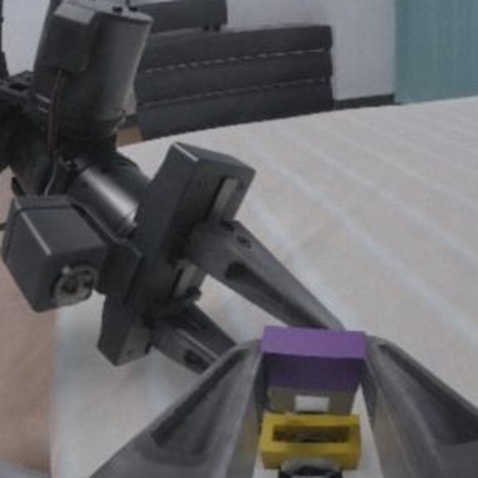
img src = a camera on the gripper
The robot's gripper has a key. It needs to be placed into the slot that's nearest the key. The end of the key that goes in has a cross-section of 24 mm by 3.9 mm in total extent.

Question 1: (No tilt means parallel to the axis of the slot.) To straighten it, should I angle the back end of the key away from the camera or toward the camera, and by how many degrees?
Away from the camera, 7 degrees
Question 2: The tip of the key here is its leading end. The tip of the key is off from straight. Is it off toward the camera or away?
away
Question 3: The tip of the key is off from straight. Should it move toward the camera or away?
toward
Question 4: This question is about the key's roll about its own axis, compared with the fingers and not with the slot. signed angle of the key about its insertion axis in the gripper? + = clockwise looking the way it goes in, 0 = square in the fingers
+6°
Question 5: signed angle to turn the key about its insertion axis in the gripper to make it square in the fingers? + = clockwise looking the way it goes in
-6°
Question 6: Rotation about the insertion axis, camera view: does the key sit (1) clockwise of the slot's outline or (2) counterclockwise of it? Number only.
1
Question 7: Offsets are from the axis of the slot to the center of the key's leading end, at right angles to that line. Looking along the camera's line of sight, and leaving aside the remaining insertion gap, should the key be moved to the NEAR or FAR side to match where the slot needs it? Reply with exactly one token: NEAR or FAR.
NEAR
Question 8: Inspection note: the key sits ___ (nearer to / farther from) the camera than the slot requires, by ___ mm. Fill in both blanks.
Farther from, 4 mm
